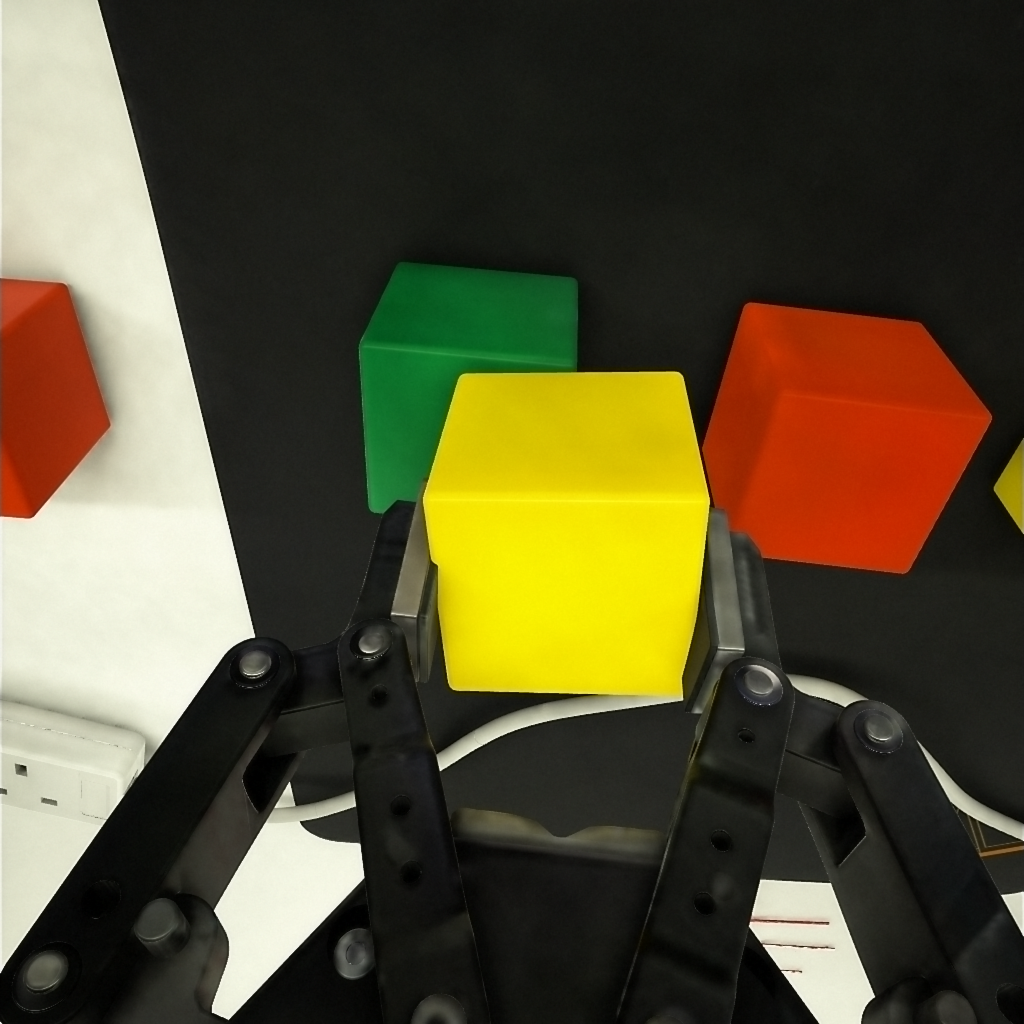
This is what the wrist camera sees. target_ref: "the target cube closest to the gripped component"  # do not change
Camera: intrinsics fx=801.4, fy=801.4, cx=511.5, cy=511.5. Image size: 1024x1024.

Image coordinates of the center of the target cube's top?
[464, 445]

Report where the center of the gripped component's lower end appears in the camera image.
[570, 465]

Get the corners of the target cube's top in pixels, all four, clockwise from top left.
[356, 342], [578, 362], [555, 532], [367, 515]

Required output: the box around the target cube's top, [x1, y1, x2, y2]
[356, 342, 578, 532]

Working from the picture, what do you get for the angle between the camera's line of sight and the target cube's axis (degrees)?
35

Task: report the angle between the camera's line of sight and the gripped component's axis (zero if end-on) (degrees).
32

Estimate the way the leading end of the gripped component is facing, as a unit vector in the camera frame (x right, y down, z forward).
[0.08, -0.58, 0.81]

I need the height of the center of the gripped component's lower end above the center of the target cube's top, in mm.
4.4

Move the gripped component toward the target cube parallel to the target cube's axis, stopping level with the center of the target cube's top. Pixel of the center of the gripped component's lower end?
[570, 454]

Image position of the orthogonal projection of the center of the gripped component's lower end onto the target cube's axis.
[461, 455]

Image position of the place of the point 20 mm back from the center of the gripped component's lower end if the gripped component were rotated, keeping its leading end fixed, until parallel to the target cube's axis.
[569, 518]

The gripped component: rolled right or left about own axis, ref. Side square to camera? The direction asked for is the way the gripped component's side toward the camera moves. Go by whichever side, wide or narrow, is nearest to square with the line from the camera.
left

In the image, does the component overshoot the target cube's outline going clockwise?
No.

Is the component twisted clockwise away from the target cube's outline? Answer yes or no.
No

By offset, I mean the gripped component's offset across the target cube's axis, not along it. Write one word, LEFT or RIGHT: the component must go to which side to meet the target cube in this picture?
LEFT

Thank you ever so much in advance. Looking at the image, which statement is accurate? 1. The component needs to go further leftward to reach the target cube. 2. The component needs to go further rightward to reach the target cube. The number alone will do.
1

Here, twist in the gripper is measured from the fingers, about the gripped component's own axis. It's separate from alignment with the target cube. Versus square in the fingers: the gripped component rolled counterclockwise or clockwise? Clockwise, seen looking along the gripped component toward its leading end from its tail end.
counterclockwise

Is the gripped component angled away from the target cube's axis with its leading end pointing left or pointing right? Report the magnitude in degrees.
1° right

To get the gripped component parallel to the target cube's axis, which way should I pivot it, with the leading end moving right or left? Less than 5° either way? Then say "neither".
neither

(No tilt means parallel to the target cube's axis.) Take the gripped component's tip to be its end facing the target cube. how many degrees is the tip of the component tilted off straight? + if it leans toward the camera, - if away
-3°

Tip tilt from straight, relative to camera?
3° away from the camera.

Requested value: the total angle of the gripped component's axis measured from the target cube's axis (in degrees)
3
